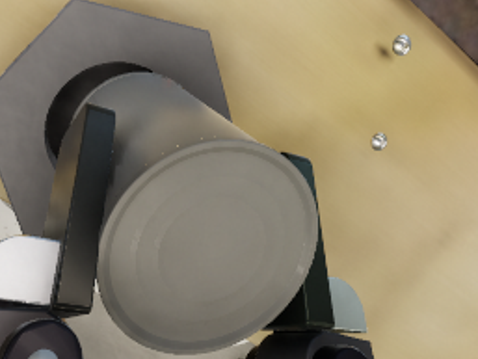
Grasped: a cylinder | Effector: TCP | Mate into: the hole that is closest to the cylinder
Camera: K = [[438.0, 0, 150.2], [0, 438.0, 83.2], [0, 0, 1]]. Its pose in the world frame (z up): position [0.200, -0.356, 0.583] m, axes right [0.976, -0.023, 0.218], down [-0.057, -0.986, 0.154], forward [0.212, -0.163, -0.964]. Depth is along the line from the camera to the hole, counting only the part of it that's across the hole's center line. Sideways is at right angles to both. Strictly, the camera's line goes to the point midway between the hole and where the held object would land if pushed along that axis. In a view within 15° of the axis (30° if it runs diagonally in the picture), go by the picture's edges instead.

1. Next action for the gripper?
Swing the cylinder's tail end 4 deg toward the viewer, pivoting on its leading end. Shift the cylinder 4 mm to the left and 4 mm toward the viewer. Then slide it straight in.
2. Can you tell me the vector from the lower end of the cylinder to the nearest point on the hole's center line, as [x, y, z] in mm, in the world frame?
[-5.7, 1.7, 0.0]
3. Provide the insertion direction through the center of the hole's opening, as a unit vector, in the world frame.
[0.00, 0.00, -1.00]
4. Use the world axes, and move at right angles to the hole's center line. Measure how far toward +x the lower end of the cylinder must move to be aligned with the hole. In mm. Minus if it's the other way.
-6
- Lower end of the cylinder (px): (137, 139)
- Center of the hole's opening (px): (117, 132)
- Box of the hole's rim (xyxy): [44, 62, 185, 199]
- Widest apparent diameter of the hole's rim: 143 px
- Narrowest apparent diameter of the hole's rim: 135 px
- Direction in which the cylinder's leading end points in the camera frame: [-0.25, -0.21, 0.94]
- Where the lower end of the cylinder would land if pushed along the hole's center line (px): (135, 136)
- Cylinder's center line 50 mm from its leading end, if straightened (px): (183, 207)
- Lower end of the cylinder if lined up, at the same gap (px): (118, 135)
